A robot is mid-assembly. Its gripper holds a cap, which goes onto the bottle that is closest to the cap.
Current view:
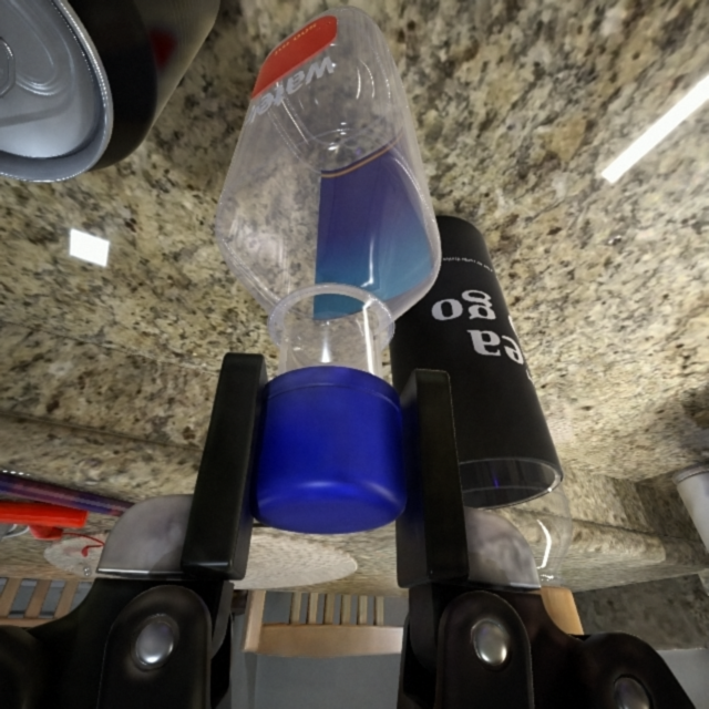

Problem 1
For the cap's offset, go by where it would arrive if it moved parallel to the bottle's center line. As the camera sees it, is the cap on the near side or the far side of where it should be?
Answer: the near side

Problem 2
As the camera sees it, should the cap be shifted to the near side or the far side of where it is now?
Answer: the far side

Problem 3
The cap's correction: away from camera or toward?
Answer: Away from the camera.
